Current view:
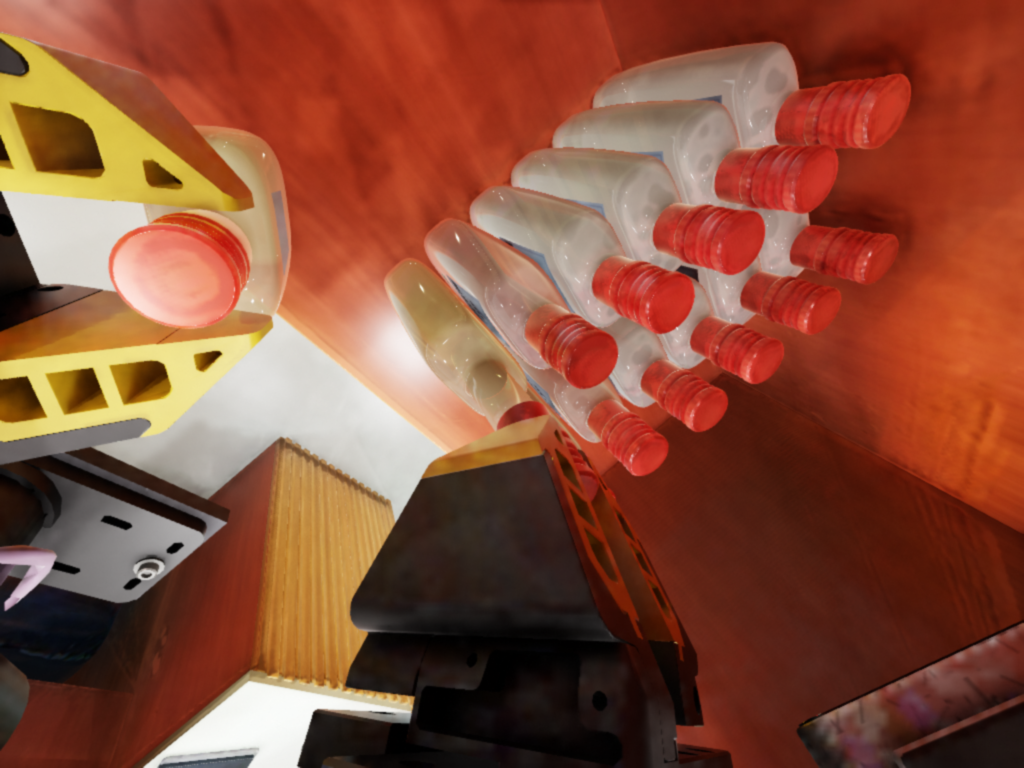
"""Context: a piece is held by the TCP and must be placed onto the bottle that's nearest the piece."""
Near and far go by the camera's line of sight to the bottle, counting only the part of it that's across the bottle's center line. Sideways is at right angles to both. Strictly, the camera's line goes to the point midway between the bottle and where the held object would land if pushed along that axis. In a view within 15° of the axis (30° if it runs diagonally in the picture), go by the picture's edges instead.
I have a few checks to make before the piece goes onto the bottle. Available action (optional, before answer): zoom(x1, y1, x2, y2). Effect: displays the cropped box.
zoom(490, 370, 590, 470)
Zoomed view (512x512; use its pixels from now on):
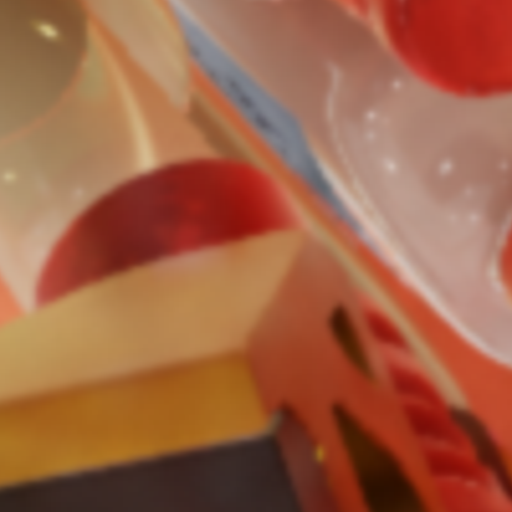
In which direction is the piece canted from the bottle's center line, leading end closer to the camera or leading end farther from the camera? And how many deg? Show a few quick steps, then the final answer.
Leading end at [166, 269]
10 mm back along its center line: [221, 362]
If it were straight, that would be at [227, 348]
The difference has a component of 8.6 px farther from the camera
At about 10.48 px/mm, that's 8.6 / 10.48 = 0.8 mm
Its back end leans asin(0.8 / 10) = 5° that way, so its leading end points closer to the camera
Answer: Closer, 5 degrees
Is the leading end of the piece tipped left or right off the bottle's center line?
Right
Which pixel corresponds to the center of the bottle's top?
[129, 242]
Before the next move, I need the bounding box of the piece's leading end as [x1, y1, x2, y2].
[31, 154, 297, 378]
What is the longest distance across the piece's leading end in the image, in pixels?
289 px
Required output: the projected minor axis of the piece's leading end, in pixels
197 px
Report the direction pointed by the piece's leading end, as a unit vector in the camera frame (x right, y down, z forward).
[-0.35, -0.56, 0.75]
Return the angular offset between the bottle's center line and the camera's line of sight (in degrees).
41 degrees
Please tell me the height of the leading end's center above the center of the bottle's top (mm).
4.0 mm
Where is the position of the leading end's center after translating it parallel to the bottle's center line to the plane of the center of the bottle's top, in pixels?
[144, 240]
